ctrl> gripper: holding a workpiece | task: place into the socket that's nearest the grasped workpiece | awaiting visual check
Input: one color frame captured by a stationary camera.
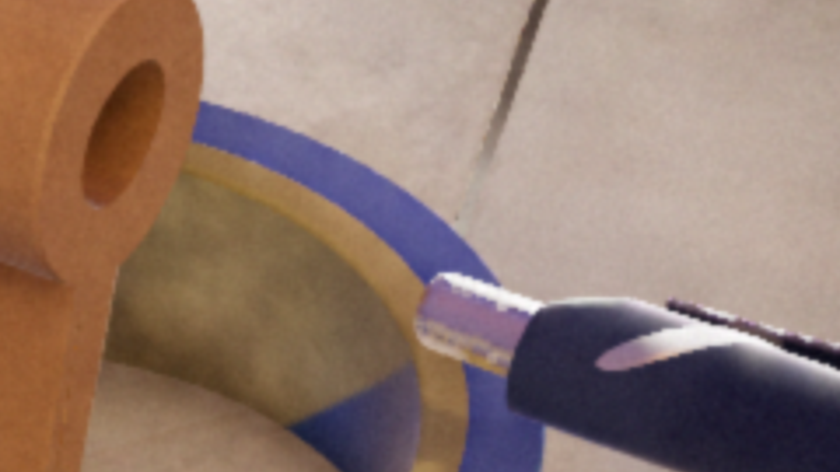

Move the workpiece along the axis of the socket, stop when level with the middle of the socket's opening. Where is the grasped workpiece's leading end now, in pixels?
(110, 193)

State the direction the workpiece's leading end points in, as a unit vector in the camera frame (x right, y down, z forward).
[-0.85, -0.31, 0.43]

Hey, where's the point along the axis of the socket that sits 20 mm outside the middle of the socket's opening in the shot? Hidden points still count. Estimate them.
(340, 208)

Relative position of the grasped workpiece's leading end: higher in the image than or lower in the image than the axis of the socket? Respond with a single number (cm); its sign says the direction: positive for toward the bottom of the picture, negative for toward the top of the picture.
0.49

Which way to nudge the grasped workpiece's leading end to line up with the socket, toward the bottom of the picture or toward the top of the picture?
Up

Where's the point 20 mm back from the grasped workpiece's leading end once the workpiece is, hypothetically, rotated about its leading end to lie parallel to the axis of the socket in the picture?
(654, 386)

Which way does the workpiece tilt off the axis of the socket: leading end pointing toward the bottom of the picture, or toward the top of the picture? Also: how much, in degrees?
0°

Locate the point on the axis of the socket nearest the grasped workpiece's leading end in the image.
(439, 243)

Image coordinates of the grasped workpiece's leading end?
(425, 304)

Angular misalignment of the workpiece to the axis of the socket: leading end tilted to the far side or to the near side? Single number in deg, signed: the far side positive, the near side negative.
-1

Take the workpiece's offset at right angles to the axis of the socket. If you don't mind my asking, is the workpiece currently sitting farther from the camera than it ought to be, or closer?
farther

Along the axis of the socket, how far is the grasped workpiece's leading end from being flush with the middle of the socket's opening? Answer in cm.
2.89 cm

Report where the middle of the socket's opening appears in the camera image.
(123, 133)
